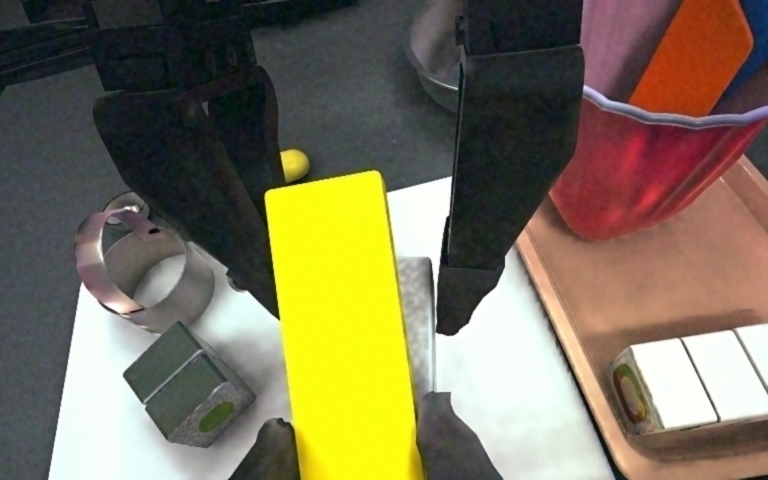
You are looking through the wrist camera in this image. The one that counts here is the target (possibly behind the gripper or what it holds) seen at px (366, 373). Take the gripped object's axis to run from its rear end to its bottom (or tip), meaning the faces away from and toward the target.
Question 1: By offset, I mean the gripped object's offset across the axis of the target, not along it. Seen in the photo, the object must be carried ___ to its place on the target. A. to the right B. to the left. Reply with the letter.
B
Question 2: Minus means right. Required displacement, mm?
0.9 mm
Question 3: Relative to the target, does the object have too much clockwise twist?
No.
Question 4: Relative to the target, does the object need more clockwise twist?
Yes.
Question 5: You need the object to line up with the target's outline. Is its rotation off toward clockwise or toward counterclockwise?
It's off toward counterclockwise.
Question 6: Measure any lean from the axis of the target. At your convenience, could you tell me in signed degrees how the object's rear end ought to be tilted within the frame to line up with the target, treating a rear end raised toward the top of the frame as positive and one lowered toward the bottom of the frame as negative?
+26°
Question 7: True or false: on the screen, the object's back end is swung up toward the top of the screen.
False
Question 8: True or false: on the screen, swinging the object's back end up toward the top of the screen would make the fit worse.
False
